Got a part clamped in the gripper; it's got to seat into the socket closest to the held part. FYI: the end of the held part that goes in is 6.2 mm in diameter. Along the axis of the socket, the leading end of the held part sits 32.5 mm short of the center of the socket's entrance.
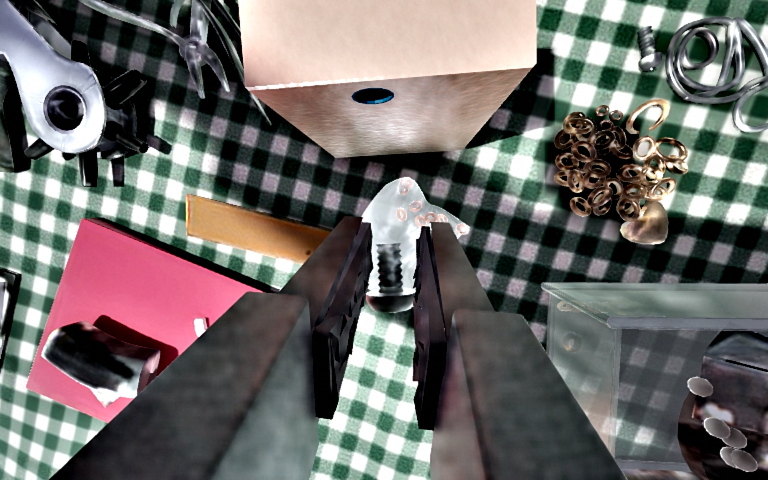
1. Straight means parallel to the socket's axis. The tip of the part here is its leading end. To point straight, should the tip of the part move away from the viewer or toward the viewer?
toward
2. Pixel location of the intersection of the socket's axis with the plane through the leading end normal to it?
(379, 245)
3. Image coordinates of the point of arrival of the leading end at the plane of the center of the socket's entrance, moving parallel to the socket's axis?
(382, 102)
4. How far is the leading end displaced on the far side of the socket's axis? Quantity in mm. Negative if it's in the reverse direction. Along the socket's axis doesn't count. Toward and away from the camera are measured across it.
3.7
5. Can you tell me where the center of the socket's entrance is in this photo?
(373, 96)
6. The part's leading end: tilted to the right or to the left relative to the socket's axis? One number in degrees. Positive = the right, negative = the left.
-1
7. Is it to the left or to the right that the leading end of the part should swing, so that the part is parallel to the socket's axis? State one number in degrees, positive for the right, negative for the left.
1
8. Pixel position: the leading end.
(388, 243)
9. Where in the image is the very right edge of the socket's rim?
(391, 95)
